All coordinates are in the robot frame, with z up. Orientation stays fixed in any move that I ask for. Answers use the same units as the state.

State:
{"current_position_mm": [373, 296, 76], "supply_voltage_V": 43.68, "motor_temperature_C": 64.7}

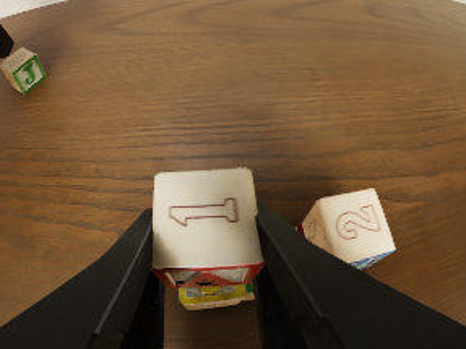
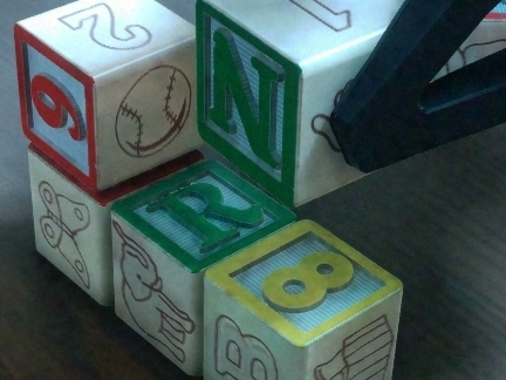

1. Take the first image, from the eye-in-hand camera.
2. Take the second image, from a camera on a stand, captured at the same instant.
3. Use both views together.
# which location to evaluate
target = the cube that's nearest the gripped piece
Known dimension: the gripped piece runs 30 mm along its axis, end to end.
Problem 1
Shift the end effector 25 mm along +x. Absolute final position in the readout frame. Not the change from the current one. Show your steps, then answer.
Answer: Now at [373, 296, 76]
Move by [25, 0, 0]
x: 373 + 25 = 398
y: 296 + 0 = 296
z: 76 + 0 = 76
Answer: [398, 296, 76]

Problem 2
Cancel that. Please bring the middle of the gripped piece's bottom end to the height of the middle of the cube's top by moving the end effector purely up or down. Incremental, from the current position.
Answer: [0, 0, -33]

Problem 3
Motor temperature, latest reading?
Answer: 64.7 C
